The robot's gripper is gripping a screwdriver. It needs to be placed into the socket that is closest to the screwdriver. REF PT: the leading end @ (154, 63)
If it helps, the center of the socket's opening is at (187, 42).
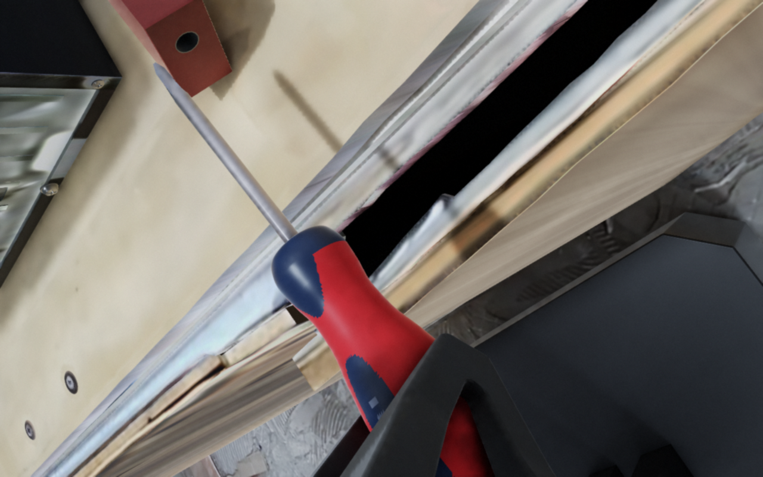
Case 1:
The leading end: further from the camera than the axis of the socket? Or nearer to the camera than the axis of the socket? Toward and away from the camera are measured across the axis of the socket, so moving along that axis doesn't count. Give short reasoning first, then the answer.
Leading end at (154, 63), socket at (187, 42)
Gap along the axis ≈ 9.6 mm
Pushed straight in, it lands at (138, 42)
Its miss has a component of 28.7 px nearer to the camera
Scale that way ≈ 2.32 px/mm
Offset = 28.7 / 2.32 = 12.4 mm
=> Nearer

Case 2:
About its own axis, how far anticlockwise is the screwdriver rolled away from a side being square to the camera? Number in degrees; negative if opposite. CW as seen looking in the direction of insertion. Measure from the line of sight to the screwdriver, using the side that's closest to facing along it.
1

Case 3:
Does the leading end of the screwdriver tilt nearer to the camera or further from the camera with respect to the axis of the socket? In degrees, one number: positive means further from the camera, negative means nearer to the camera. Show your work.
If it were straight, the screwdriver would be seen about 50° from end-on
It's seen about 51° from end-on
Its rear end leans 51 - 50 = 1° further from the camera, so its leading end points nearer to the camera
=> -1

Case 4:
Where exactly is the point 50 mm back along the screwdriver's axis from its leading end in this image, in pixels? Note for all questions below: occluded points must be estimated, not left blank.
(249, 183)

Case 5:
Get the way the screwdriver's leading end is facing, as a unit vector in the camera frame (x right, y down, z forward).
[-0.62, -0.74, 0.25]

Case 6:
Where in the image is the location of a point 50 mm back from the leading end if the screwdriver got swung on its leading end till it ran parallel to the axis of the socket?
(247, 182)

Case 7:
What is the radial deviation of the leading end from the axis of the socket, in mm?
17.3 mm
